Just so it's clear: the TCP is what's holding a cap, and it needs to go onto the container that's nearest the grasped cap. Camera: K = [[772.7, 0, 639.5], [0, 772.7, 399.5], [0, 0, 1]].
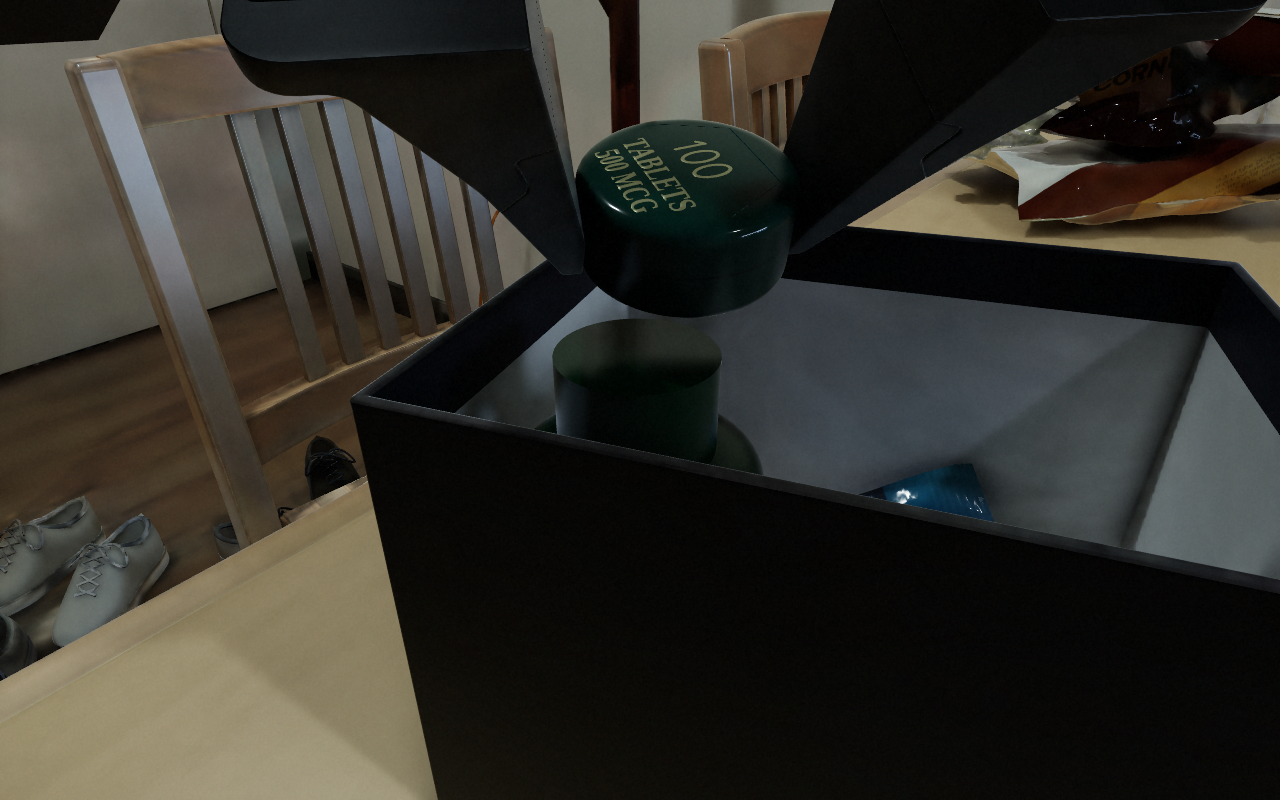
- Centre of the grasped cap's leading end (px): [682, 251]
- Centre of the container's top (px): [637, 353]
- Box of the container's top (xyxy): [552, 318, 721, 395]
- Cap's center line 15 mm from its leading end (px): [687, 183]
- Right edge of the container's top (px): [722, 354]
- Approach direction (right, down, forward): [0.00, 0.86, 0.50]
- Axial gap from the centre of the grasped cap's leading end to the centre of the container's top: 13.6 mm
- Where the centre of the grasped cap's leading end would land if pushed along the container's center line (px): [680, 316]
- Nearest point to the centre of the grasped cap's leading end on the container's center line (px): [637, 283]
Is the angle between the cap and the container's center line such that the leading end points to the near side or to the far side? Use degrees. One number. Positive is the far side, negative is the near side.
17
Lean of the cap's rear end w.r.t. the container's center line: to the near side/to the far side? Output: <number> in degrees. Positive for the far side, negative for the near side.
-17
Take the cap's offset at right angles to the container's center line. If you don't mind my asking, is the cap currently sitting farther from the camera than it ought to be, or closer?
farther
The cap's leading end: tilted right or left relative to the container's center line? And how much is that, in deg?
Left, 1°
